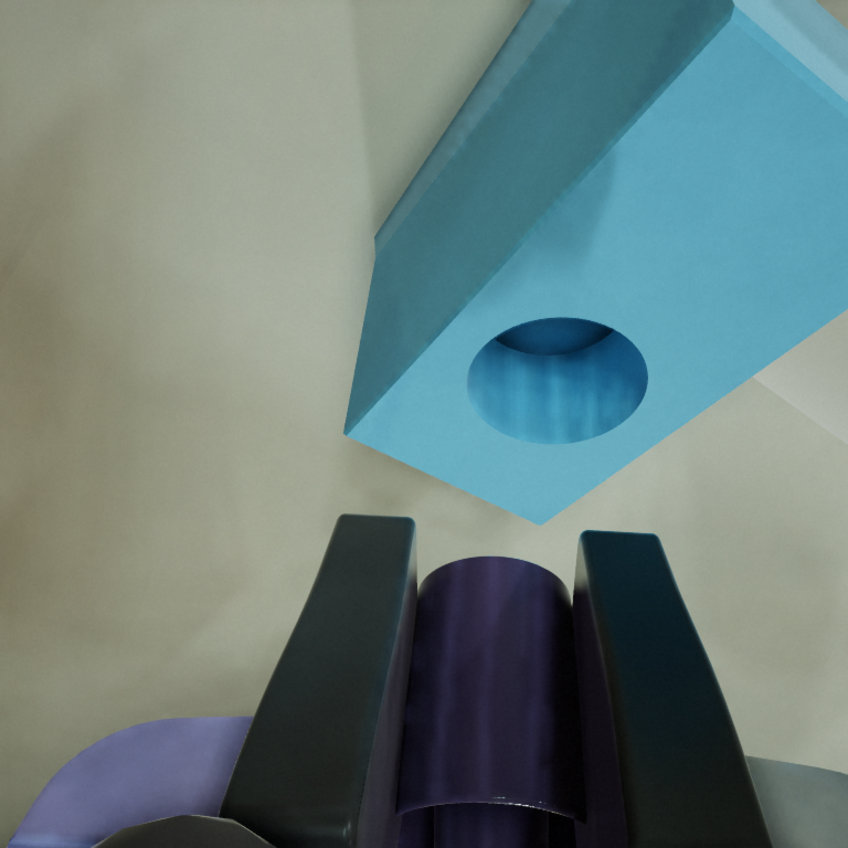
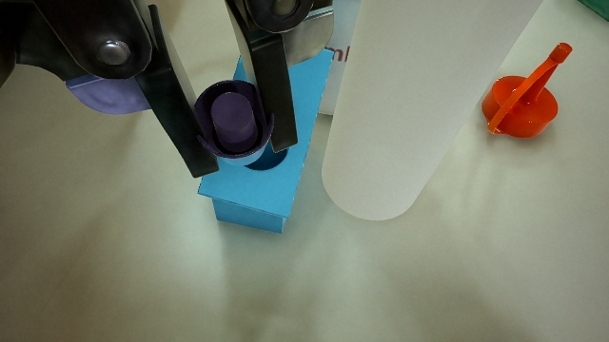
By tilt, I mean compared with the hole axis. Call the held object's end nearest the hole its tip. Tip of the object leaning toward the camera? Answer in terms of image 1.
No
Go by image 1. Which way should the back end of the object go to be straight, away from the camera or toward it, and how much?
Away from the camera, 2 degrees.
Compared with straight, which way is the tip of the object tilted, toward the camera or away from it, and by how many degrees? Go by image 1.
Away from the camera, 2°
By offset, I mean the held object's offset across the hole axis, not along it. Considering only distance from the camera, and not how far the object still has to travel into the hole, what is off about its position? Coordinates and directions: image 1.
It is too far from the camera
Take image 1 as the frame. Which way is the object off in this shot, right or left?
It's off to the left.
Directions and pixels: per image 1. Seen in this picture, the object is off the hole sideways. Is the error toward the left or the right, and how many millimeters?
Toward the left, 7.3 mm
